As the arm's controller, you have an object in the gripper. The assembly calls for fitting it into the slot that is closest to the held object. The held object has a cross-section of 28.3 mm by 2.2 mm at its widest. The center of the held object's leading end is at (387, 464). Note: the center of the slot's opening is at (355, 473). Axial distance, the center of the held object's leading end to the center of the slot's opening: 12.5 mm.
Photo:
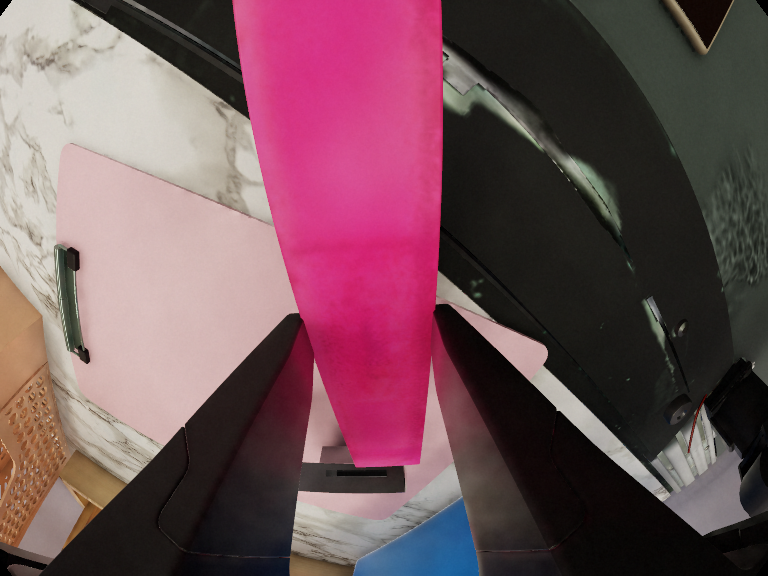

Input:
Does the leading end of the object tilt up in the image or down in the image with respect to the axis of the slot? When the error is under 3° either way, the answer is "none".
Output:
down
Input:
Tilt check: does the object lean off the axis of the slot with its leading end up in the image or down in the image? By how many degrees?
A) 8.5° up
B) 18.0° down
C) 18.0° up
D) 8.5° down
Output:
B
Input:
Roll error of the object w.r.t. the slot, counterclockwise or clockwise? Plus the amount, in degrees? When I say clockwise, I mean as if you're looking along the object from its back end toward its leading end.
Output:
1.3° counterclockwise
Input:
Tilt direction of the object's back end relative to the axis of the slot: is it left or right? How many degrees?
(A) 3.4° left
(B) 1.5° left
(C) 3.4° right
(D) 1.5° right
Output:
D
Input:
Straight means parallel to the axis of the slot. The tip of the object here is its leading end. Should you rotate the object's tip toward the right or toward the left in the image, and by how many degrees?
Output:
Toward the right, 1.5°
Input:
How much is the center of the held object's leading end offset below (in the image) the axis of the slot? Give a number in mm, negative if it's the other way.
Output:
-4.7
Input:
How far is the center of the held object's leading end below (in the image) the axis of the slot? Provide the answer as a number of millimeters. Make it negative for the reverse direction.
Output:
-4.7
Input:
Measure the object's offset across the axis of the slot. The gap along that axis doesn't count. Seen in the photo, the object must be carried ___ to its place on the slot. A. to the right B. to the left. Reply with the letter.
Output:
B
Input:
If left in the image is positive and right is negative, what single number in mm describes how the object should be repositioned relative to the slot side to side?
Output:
+16.2 mm
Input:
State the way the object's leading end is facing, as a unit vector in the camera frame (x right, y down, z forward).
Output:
[0.05, 0.77, 0.64]
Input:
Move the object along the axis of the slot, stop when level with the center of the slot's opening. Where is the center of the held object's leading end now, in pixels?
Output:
(389, 464)
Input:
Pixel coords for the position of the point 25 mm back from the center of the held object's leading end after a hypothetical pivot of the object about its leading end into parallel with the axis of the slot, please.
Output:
(382, 463)
